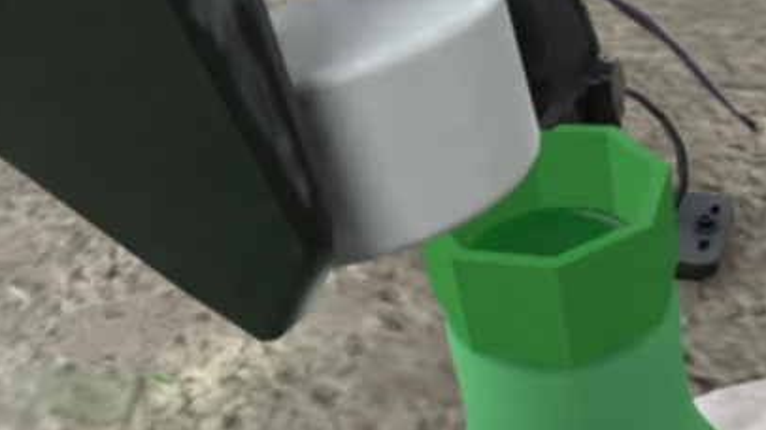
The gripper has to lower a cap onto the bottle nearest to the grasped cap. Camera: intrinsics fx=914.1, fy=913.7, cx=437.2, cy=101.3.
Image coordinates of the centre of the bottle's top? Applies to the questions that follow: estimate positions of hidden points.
[539, 186]
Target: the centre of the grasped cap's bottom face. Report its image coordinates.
[379, 180]
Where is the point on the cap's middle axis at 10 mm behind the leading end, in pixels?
[345, 79]
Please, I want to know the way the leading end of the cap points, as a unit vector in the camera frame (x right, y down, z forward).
[0.27, 0.90, 0.33]
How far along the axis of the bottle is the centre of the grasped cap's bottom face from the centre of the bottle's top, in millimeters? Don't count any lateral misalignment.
6 mm
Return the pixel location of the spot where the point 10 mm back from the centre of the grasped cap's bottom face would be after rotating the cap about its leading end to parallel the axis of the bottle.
[353, 82]
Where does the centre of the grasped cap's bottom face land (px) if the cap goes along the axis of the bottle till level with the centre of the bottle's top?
[392, 233]
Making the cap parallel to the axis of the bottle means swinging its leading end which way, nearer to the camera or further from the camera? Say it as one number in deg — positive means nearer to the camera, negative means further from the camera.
-8
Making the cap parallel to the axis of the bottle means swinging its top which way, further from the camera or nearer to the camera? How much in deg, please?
8° nearer
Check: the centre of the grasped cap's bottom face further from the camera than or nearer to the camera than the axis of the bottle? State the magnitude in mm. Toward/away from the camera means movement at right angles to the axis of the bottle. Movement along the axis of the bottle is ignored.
2 mm nearer
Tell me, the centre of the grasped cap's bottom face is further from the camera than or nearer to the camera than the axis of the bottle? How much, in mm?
2 mm nearer
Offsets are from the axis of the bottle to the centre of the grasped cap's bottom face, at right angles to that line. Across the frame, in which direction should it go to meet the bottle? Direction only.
right
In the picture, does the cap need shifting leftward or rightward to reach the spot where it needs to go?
It needs shifting rightward.
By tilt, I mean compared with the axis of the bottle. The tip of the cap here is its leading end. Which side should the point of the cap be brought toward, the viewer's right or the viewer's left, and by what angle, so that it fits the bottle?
The viewer's left, 4°
